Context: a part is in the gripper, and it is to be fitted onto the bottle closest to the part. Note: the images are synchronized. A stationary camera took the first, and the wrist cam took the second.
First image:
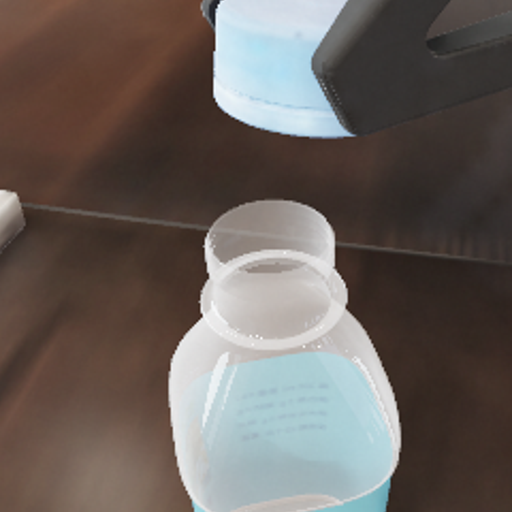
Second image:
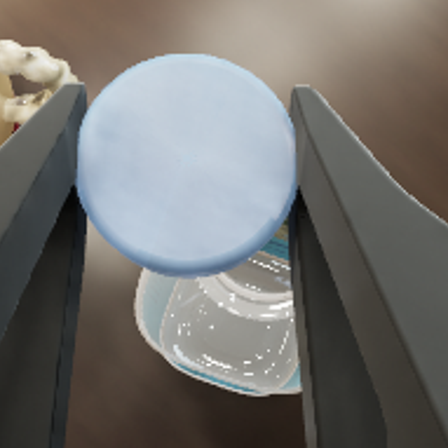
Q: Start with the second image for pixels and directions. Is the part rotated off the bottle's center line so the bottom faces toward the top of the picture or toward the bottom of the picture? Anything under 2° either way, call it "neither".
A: up
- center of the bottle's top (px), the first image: (269, 236)
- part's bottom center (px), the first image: (309, 99)
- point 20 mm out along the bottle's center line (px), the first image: (262, 152)
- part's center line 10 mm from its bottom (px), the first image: (313, 40)
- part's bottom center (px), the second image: (188, 177)
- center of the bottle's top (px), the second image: (272, 229)
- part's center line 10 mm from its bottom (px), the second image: (187, 166)
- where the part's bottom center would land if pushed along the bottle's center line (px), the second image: (191, 232)
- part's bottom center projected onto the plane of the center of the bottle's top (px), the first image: (314, 275)

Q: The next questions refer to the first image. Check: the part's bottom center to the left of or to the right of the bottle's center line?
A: right

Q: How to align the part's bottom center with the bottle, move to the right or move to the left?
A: left
